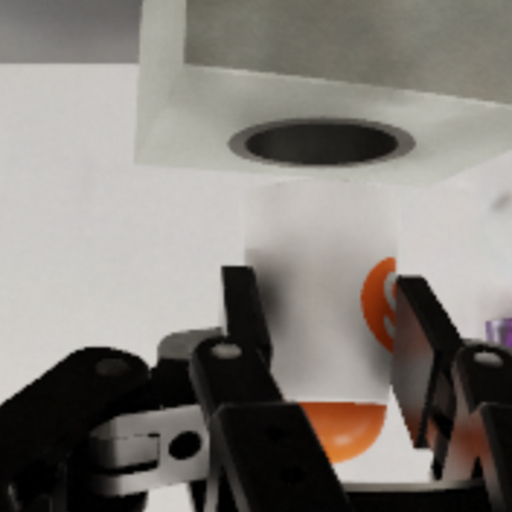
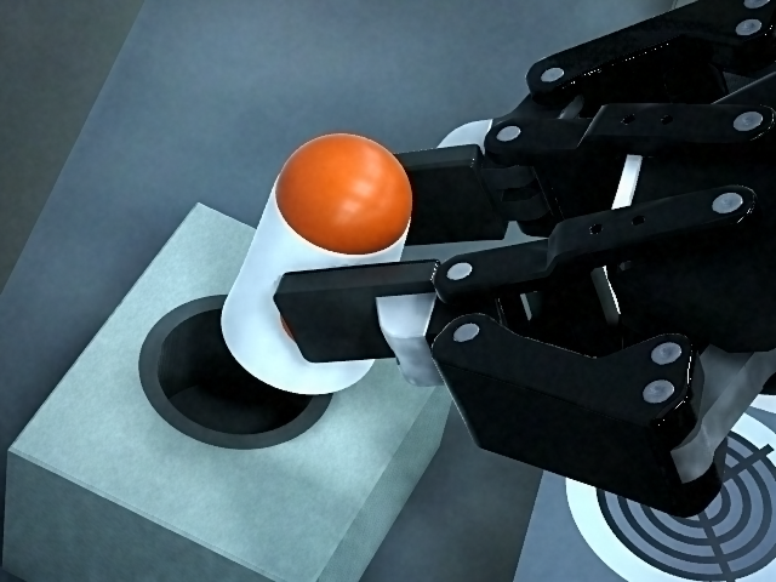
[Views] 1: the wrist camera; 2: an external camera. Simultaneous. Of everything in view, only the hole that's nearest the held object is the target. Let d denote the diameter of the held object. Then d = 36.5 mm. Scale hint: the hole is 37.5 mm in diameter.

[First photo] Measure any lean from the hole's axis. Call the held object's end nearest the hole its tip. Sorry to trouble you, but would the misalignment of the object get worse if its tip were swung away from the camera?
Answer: Yes

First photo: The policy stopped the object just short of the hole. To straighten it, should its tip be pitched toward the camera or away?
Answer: Its tip should be pitched toward the camera.

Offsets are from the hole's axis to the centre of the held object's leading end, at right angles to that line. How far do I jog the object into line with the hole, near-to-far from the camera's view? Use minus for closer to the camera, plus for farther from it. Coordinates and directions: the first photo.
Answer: +12.6 mm

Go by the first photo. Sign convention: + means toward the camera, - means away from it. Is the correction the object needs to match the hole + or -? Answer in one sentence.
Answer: The correction is -.

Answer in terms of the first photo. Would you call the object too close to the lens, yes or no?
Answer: Yes
